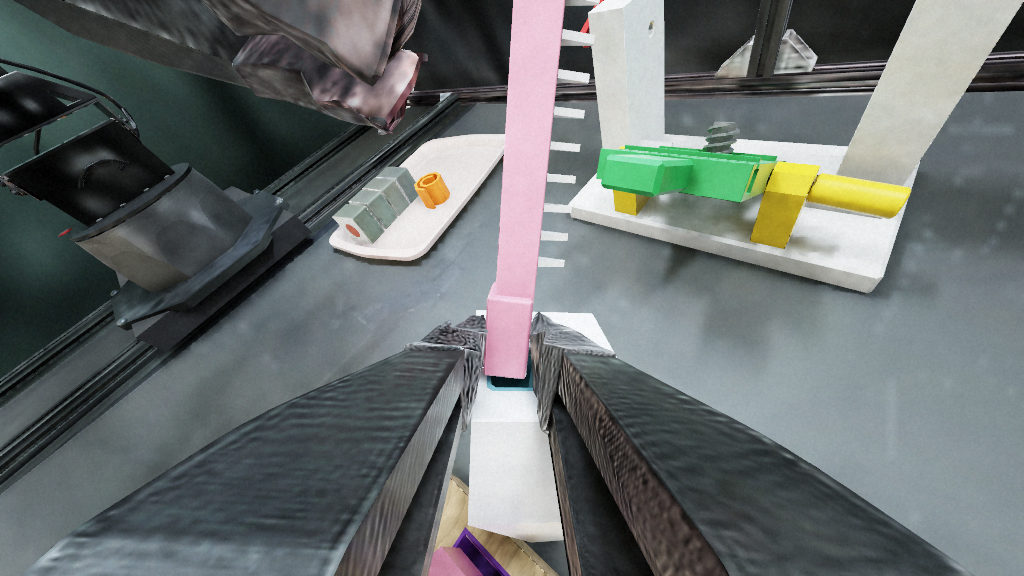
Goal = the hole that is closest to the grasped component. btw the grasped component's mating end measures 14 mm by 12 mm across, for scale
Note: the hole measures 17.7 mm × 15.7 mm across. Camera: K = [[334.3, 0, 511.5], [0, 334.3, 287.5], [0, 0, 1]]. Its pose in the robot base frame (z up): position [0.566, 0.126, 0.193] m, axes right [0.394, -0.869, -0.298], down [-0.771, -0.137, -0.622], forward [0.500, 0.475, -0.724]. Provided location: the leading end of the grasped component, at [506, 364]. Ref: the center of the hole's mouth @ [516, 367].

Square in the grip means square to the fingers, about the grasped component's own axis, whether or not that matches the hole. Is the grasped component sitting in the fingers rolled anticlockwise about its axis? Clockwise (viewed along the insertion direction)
No
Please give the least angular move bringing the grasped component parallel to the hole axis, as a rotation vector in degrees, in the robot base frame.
[2, -5, -2]
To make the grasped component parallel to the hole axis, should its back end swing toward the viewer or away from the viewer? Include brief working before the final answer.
If it were straight, the grasped component would be seen about 51° from end-on
It's seen about 56° from end-on
Its back end leans 56 - 51 = 5° away from the viewer, so its leading end points toward the viewer
=> Toward
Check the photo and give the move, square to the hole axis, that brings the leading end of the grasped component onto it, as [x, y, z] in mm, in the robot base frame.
[3.6, -1.3, -2.3]
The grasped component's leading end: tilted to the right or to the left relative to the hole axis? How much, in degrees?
1 degree right
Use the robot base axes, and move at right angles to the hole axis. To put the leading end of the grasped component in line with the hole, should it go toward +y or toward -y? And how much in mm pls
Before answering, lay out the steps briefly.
Move to the right ≈ 3.1 mm, along [0.31, -0.89, -0.34]
Move away from the viewer ≈ 3.2 mm, along [0.81, 0.43, -0.40]
y: 3.1 × -0.89 + 3.2 × 0.43 = -1.4 mm
=> 1.4 mm -y
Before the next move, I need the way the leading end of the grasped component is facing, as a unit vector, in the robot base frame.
[-0.57, 0.10, -0.81]
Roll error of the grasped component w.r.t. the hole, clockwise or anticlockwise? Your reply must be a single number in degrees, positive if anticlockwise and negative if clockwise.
-9
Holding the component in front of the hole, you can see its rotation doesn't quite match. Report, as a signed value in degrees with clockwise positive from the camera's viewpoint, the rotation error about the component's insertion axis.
+9 degrees
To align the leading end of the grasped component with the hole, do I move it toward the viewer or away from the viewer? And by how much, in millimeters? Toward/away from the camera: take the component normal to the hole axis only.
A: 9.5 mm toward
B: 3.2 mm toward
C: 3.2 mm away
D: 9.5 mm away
C
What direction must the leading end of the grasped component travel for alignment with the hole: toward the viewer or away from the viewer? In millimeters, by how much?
3.2 mm away
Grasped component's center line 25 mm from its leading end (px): [512, 286]
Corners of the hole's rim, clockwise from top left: [490, 349], [537, 350], [545, 387], [491, 387]
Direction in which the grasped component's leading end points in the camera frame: [-0.07, 0.93, 0.35]
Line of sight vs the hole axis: 51 degrees
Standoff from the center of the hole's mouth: 3.1 mm
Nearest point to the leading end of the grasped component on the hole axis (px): [517, 359]
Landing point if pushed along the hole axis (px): [505, 373]
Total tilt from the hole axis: 5 degrees
